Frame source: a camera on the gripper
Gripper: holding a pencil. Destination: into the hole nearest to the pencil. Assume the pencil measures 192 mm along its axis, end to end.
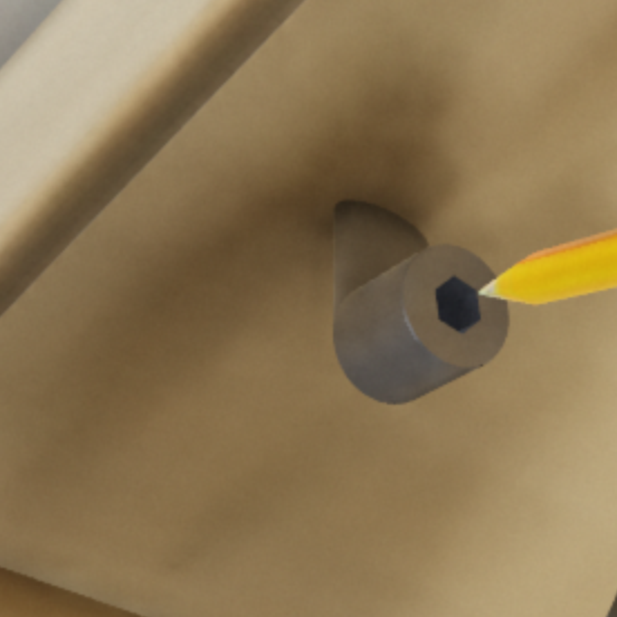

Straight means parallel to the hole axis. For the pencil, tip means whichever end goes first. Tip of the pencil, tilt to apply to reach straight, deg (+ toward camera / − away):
18°
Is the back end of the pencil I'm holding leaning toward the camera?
Yes.
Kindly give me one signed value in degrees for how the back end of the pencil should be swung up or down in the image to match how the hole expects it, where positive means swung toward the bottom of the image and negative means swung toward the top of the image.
-7°
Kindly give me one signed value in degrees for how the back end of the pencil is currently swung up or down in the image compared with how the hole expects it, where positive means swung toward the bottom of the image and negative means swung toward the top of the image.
+7°
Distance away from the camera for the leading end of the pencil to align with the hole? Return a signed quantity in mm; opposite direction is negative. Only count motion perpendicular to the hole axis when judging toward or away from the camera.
0.1
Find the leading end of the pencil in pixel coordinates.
(480, 292)
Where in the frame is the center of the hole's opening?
(458, 304)
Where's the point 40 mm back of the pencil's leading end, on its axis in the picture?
(605, 260)
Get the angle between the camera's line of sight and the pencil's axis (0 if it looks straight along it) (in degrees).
27 deg
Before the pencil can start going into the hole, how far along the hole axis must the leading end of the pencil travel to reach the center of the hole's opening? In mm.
6.0 mm
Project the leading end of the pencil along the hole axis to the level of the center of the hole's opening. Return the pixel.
(457, 304)
